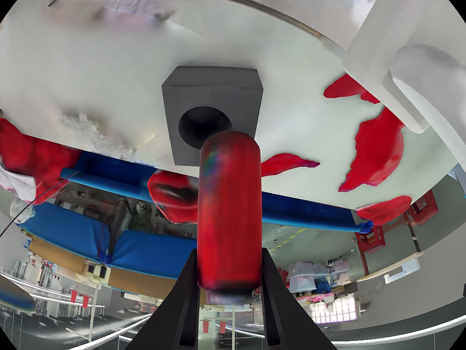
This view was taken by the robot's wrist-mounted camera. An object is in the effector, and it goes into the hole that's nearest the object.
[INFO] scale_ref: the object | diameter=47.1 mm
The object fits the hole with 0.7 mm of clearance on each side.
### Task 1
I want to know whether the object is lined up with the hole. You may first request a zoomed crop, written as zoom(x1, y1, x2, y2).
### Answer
zoom(60, 60, 340, 340)
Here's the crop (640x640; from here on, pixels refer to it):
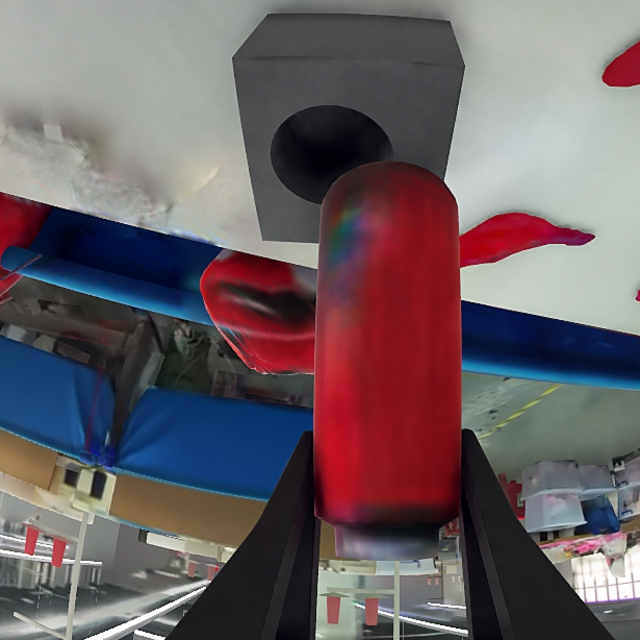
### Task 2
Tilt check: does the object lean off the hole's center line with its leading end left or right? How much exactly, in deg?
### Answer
left, 1°
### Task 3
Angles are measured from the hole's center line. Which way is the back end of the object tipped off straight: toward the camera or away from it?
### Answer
The back end is tipped away from the camera.
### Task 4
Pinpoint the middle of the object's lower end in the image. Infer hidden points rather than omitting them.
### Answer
(389, 207)
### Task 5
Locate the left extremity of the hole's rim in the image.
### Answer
(270, 154)
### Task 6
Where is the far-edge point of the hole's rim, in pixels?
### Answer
(329, 206)
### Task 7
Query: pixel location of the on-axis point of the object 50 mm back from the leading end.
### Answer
(388, 340)
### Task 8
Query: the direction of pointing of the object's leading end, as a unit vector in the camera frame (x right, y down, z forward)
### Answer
[0.00, -0.83, 0.55]
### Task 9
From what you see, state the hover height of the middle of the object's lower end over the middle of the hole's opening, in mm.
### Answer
24.2 mm
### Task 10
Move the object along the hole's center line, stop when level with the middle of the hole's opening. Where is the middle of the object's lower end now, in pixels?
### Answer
(390, 165)
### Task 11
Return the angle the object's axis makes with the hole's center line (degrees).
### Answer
7°
